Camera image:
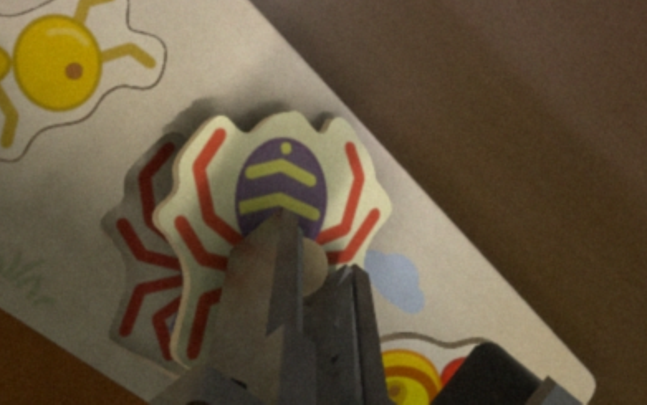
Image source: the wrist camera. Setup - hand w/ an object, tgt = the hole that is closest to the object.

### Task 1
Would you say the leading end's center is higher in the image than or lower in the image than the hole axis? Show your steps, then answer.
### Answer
Leading end at (276, 245), hole at (226, 252)
Gap along the axis ≈ 16.1 mm
Pushed straight in, it lands at (257, 222)
Its miss has a component of 26.8 px up in the image
Scale that way ≈ 3.96 px/mm
Offset = 26.8 / 3.96 = 6.8 mm
Answer: Higher
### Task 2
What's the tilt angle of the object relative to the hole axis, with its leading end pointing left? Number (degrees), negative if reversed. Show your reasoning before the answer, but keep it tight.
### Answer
Leading end at (276, 245)
10 mm back along its center line: (299, 246)
If it were straight, that would be at (290, 261)
The difference has a component of 10.8 px right
At about 4.49 px/mm, that's 10.8 / 4.49 = 2.4 mm
Its tail end leans asin(2.4 / 10) = 14° that way, so its leading end points left
Answer: 14
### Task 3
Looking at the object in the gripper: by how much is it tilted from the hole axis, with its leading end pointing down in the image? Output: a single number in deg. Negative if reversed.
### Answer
16
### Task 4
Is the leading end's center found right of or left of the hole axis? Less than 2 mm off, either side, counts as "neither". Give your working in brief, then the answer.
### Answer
Leading end at (276, 245), hole at (226, 252)
Gap along the axis ≈ 16.1 mm
Pushed straight in, it lands at (257, 222)
Its miss has a component of 31.6 px right
Scale that way ≈ 4.09 px/mm
Offset = 31.6 / 4.09 = 7.7 mm
Answer: Right
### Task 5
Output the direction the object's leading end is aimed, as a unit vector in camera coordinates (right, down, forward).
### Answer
[-0.54, 0.12, 0.83]
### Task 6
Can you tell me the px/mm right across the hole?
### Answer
4.1
